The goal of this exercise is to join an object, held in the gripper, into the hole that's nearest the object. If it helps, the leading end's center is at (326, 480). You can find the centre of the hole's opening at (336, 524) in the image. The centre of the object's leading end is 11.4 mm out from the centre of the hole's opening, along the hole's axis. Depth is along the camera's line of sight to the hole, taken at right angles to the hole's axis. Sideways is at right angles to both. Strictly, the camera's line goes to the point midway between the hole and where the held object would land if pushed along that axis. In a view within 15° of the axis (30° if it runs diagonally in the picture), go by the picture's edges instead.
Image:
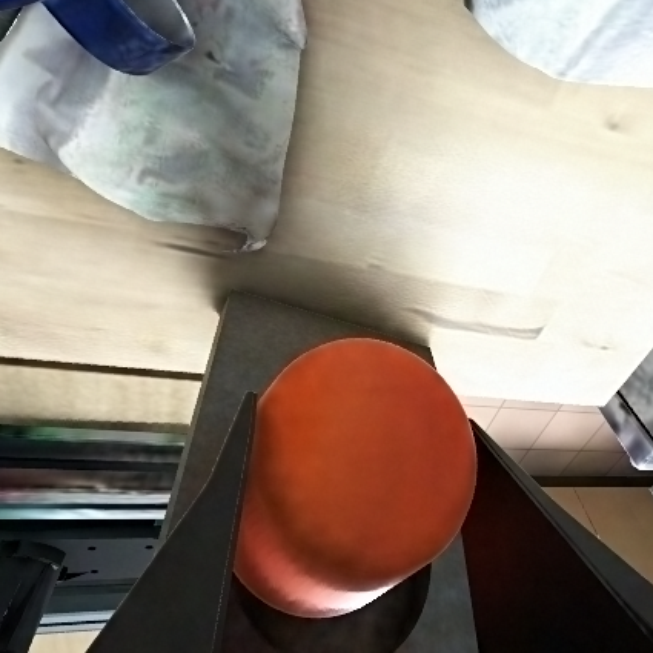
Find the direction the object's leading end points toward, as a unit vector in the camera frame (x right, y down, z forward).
[-0.33, 0.66, 0.67]
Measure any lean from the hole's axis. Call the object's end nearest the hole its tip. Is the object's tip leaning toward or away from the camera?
It's leaning away from the camera.
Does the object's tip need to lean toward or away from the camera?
It needs to lean toward the camera.
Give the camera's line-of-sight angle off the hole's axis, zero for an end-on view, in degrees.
35
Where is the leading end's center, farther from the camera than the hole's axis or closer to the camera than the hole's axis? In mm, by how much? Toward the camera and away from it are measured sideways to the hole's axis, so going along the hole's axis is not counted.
0.8 mm farther
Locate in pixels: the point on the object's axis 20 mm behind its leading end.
(341, 461)
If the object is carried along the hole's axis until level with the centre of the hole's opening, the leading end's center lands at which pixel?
(314, 497)
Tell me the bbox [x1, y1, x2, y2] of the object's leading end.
[213, 383, 423, 617]
